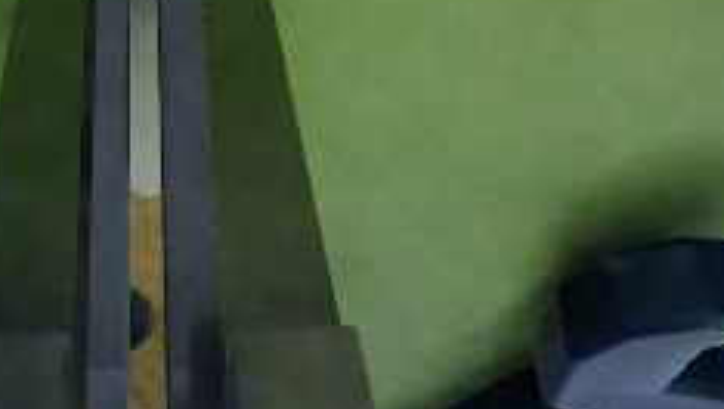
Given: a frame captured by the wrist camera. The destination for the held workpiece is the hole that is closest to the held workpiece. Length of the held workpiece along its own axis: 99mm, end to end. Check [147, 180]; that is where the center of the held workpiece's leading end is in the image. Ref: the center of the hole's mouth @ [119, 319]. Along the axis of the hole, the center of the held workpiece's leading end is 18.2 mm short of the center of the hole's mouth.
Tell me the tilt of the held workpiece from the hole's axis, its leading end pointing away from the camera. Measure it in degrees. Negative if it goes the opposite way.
+1
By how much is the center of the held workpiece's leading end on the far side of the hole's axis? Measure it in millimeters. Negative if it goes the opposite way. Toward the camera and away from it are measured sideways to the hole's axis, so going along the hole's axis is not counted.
+6.4
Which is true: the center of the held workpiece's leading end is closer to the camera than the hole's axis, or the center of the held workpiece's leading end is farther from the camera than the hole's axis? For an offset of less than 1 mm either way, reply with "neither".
farther
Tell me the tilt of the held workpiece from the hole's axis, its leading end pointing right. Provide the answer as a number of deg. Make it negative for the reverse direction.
-1
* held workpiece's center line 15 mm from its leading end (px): [145, 104]
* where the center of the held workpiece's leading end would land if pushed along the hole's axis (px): [152, 260]
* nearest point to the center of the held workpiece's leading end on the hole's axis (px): [110, 242]
